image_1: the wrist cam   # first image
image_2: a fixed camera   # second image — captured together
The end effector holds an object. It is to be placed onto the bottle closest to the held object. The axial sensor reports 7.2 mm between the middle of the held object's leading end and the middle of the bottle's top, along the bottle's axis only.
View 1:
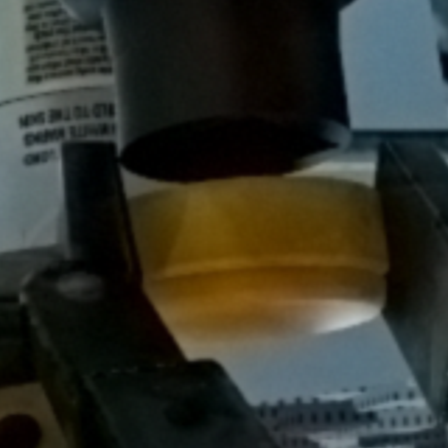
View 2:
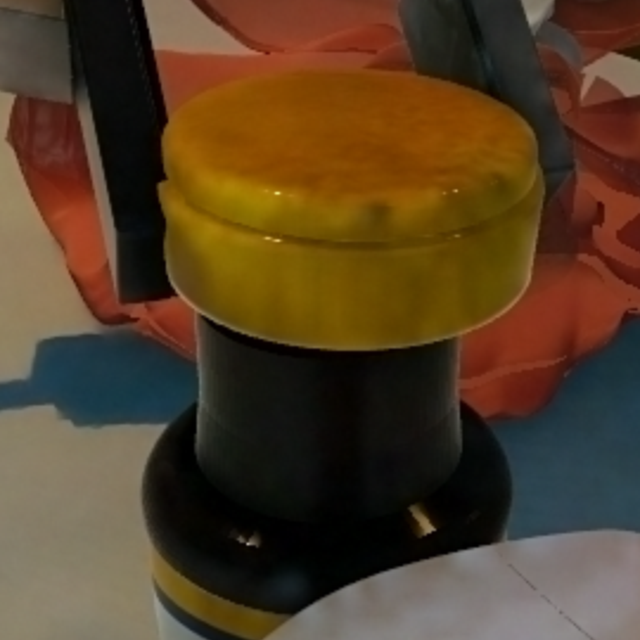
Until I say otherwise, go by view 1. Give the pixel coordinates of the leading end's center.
(237, 215)
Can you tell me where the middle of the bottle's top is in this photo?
(235, 152)
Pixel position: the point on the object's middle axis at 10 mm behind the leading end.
(242, 287)
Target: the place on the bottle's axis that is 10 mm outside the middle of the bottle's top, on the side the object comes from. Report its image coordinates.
(241, 224)
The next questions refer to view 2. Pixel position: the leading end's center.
(351, 255)
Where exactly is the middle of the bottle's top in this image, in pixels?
(330, 288)
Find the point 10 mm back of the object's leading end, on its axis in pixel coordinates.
(352, 171)
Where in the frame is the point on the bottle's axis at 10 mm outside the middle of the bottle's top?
(329, 210)
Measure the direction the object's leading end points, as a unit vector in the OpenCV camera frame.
[-0.06, 0.85, 0.52]
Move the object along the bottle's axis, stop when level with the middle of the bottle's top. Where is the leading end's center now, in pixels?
(351, 312)
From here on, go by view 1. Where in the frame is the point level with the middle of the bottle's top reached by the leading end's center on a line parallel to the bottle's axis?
(233, 164)
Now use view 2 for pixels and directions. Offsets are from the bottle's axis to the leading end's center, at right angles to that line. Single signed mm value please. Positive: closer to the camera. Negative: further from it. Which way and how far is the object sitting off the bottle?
5.7
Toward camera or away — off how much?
5.7 mm toward the camera.
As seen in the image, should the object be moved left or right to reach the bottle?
Left
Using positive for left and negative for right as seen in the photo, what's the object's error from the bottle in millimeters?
-2.4 mm
